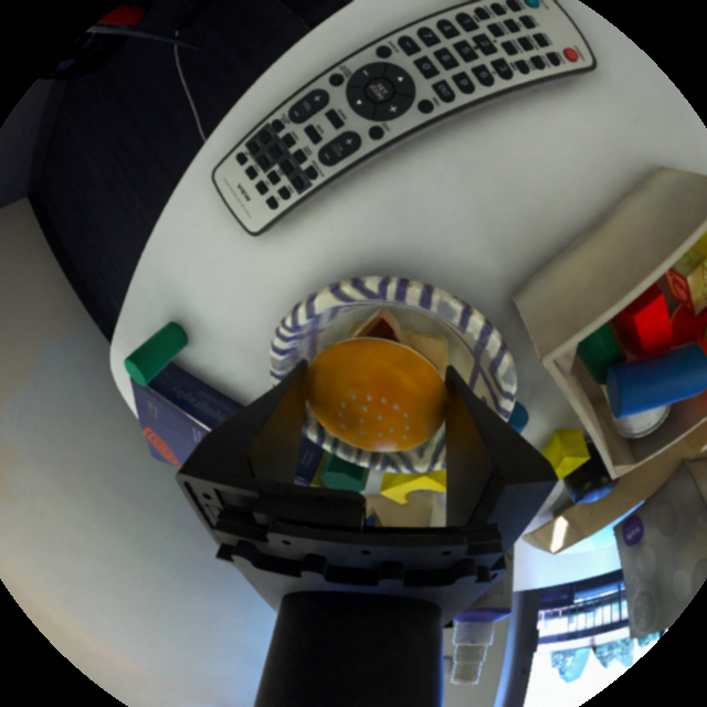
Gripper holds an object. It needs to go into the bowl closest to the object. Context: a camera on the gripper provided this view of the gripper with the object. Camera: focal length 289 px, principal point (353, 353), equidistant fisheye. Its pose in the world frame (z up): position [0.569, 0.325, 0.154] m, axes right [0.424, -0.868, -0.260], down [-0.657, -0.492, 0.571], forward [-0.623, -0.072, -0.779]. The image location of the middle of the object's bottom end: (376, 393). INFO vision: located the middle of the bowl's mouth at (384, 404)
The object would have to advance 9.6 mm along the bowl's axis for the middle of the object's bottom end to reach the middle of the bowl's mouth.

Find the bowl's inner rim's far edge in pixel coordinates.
(366, 462)

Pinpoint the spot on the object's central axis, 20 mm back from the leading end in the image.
(368, 422)

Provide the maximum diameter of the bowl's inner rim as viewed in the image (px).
225 px

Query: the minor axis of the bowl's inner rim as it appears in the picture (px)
164 px

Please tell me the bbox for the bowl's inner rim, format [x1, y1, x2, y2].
[279, 299, 500, 467]

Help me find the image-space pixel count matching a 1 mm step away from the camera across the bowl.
1.2

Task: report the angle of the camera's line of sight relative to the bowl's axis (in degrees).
46°

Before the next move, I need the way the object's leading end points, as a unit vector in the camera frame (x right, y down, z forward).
[0.24, -0.59, 0.77]

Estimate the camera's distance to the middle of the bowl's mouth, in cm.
16.8 cm

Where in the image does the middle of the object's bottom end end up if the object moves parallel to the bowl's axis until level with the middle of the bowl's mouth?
(379, 381)

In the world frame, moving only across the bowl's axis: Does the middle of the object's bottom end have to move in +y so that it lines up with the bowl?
no

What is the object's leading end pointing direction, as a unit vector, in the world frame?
[0.01, 0.02, -1.00]

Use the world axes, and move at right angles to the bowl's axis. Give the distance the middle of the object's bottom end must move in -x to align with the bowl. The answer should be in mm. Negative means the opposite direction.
+13.7

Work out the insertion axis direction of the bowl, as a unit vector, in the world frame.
[0.00, 0.00, -1.00]

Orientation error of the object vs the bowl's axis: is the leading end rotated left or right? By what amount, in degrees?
left, 1°

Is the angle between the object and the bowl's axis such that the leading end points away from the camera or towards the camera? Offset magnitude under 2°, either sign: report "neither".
neither

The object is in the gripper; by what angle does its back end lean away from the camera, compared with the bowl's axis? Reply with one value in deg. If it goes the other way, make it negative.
+1

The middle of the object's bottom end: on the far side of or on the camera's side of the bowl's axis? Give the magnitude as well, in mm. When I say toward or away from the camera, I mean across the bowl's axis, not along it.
camera's side, 16.5 mm

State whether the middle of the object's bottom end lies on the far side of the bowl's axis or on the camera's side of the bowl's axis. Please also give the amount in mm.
camera's side, 16.5 mm
